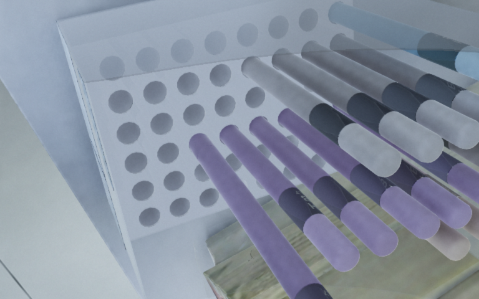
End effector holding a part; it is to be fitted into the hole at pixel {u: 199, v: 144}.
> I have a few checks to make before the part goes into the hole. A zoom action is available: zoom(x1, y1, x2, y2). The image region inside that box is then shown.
zoom(140, 90, 240, 190)
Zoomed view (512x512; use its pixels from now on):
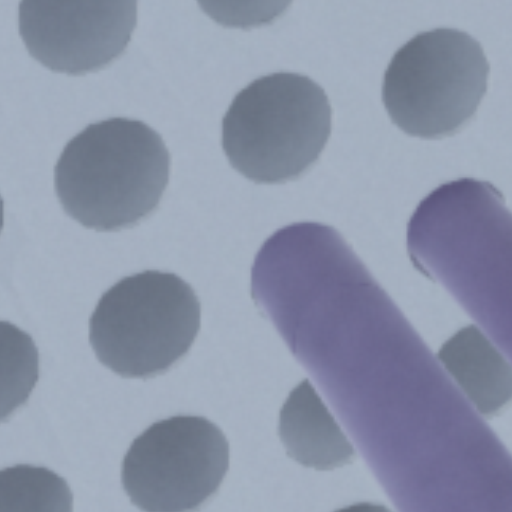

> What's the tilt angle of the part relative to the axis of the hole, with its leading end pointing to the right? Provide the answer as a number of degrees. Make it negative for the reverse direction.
+1

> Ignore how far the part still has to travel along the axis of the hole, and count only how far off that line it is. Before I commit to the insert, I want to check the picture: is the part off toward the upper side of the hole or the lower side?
It's off toward the upper side in the picture.

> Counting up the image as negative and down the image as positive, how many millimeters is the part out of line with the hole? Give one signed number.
-5.5 mm

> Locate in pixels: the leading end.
(298,265)

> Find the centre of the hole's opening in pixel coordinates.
(306,278)

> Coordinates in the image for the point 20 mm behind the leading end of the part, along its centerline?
(376,374)

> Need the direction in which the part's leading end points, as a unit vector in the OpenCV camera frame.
[-0.35, -0.41, 0.84]

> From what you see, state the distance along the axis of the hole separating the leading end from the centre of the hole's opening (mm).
8.7

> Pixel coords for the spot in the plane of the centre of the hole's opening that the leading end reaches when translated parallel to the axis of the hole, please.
(265,223)
